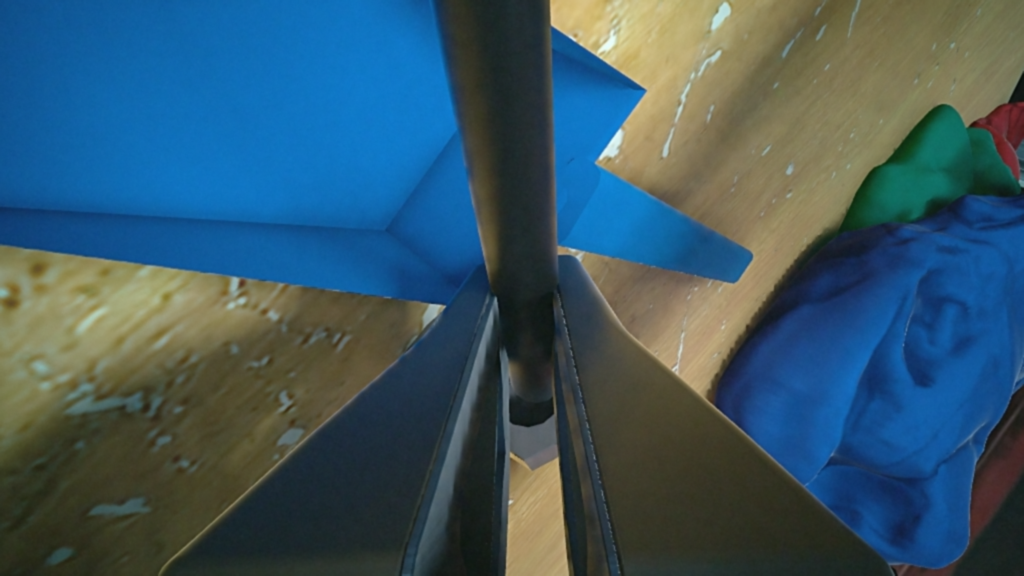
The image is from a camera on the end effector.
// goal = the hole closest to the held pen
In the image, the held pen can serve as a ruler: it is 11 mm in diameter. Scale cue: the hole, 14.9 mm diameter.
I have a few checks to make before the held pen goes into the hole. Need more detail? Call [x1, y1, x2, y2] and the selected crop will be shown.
[450, 260, 640, 450]
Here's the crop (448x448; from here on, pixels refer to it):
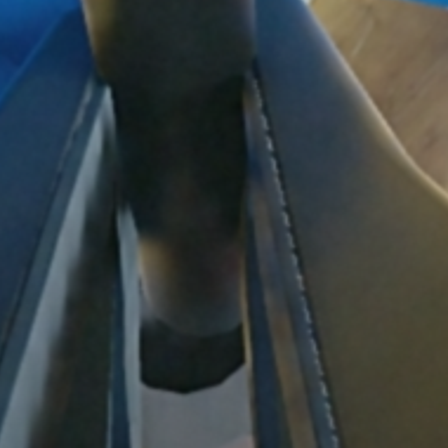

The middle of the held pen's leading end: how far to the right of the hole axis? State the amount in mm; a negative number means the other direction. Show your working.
Leading end at (203, 283), hole at (182, 312)
Gap along the axis ≈ 2.0 mm
Pushed straight in, it lands at (205, 288)
Its miss has a component of 23.3 px right
Scale that way ≈ 10.86 px/mm
Offset = 23.3 / 10.86 = 2.1 mm
Final answer: 2.1

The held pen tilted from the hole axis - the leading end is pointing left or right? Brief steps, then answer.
Leading end at (203, 283)
30 mm back along its center line: (185, 132)
If it were straight, that would be at (169, 183)
The difference has a component of 16.5 px right
At about 13.57 px/mm, that's 16.5 / 13.57 = 1.2 mm
Its tail end leans asin(1.2 / 30) = 2° that way, so its leading end points left
Final answer: Left

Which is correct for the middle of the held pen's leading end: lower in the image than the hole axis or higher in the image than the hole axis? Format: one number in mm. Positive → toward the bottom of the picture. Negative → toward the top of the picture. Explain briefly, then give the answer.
Leading end at (203, 283), hole at (182, 312)
Gap along the axis ≈ 2.0 mm
Pushed straight in, it lands at (205, 288)
Its miss has a component of 23.2 px toward the top of the picture
Scale that way ≈ 10.72 px/mm
Offset = 23.2 / 10.72 = 2.2 mm
Final answer: -2.2

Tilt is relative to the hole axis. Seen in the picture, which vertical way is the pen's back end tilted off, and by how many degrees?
Up, 8°

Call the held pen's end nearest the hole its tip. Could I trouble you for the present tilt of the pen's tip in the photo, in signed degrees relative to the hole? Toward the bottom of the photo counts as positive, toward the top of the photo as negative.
+8°

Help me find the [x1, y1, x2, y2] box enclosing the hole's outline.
[103, 235, 262, 393]

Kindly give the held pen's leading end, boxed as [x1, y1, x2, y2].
[145, 229, 263, 340]

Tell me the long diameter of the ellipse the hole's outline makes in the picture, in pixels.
162

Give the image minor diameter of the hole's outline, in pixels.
155

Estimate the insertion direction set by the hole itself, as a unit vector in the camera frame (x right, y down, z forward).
[0.12, 0.37, 0.92]

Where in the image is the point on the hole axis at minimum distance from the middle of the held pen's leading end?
(180, 307)
